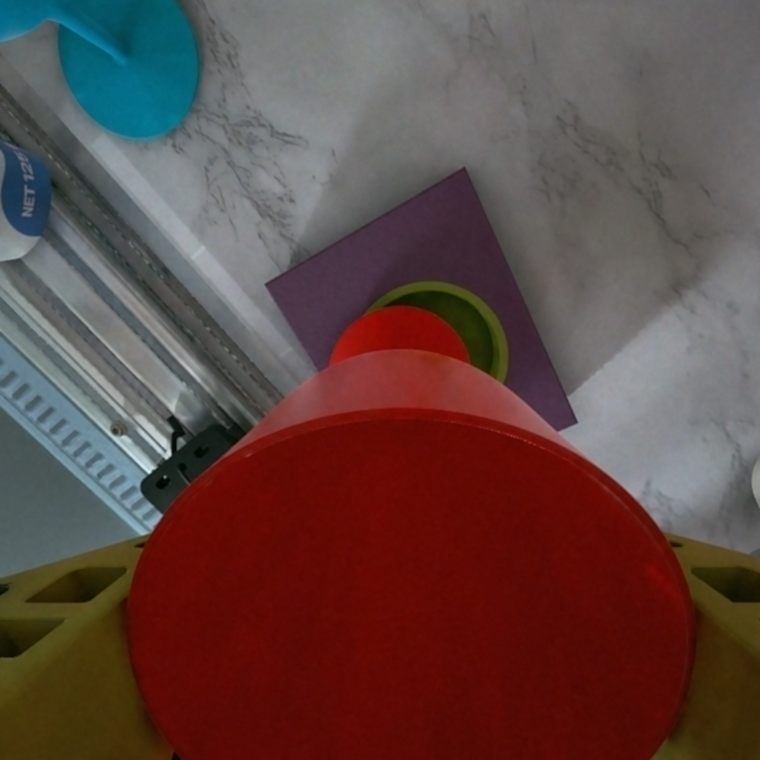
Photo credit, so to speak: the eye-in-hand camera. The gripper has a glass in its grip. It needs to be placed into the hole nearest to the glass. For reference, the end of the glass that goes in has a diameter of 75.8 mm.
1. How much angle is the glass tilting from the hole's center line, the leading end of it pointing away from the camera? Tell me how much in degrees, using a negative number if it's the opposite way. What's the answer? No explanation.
1
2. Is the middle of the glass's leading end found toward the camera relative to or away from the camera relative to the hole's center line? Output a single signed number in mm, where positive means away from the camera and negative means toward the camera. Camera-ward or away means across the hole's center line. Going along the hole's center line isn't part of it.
4.4
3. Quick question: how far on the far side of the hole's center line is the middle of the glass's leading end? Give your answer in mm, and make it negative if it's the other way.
4.4
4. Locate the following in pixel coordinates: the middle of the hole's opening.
(427, 362)
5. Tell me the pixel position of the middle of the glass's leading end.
(399, 377)
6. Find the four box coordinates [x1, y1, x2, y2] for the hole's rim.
[356, 290, 499, 428]
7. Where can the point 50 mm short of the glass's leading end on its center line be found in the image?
(399, 408)
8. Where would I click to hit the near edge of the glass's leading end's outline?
(391, 306)
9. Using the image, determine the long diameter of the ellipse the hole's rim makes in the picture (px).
143 px
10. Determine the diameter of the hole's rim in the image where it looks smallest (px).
137 px
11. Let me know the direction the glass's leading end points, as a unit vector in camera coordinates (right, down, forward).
[0.04, -0.27, 0.96]
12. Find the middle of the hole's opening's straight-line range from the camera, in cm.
22.8 cm
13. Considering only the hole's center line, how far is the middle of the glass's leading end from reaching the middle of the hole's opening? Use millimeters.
Unclear from nearly end-on: about 0 to 14 mm. A side view would help.
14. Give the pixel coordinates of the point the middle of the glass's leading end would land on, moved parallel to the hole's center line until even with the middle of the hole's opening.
(399, 373)
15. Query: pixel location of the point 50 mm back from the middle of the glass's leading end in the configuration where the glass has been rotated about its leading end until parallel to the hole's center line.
(398, 410)
